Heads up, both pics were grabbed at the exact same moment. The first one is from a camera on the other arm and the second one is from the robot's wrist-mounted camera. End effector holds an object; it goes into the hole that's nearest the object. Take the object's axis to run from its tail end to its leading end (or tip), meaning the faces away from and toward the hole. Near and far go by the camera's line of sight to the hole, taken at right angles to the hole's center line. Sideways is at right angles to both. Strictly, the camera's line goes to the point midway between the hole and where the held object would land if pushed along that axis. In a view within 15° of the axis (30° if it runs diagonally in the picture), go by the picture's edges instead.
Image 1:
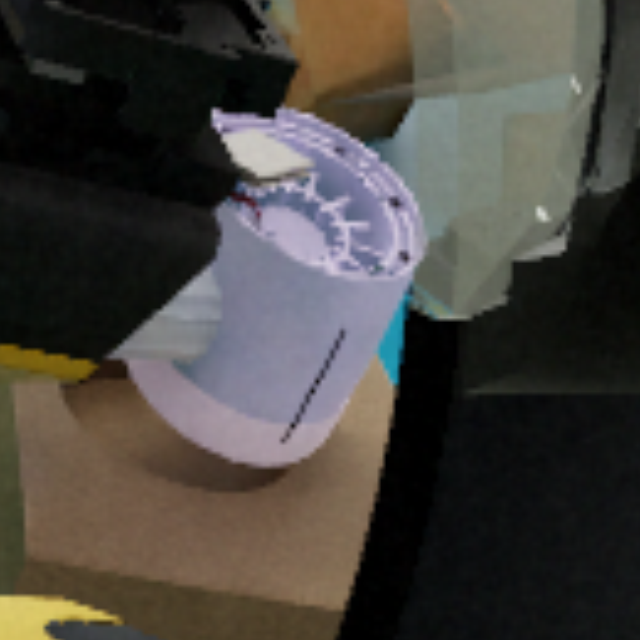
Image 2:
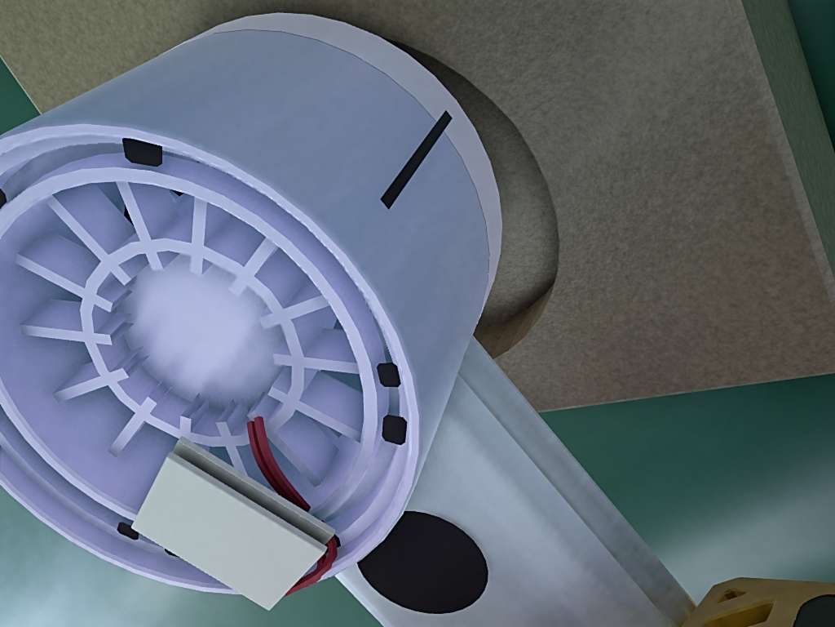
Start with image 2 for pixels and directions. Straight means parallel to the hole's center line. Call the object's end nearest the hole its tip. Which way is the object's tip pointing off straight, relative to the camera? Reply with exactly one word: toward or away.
away

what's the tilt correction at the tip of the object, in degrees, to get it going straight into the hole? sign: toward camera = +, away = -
+11°

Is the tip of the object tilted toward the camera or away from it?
away

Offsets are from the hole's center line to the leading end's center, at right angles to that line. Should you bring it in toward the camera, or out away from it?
Out away from it

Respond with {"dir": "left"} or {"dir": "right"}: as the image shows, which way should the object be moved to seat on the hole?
{"dir": "right"}

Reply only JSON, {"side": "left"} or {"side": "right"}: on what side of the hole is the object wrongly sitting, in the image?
{"side": "left"}

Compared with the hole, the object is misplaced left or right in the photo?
Left
